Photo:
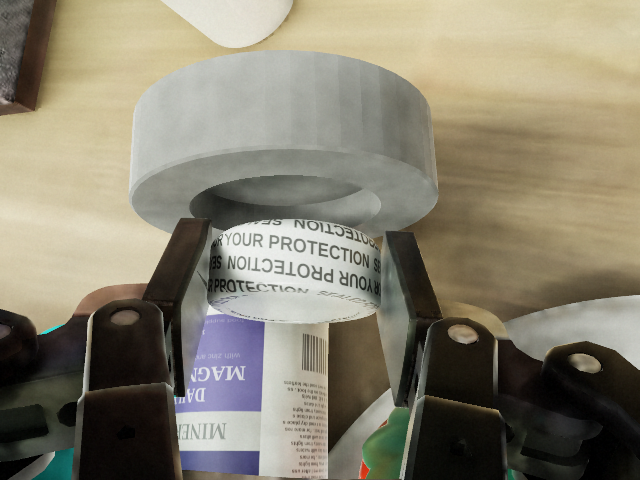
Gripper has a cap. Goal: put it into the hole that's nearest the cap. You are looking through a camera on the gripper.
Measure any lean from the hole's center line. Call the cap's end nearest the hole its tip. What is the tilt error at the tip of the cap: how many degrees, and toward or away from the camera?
3° away from the camera

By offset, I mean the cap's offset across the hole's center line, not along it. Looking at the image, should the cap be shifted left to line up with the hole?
Yes

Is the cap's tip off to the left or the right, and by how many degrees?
The right, 3°

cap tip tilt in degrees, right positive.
3
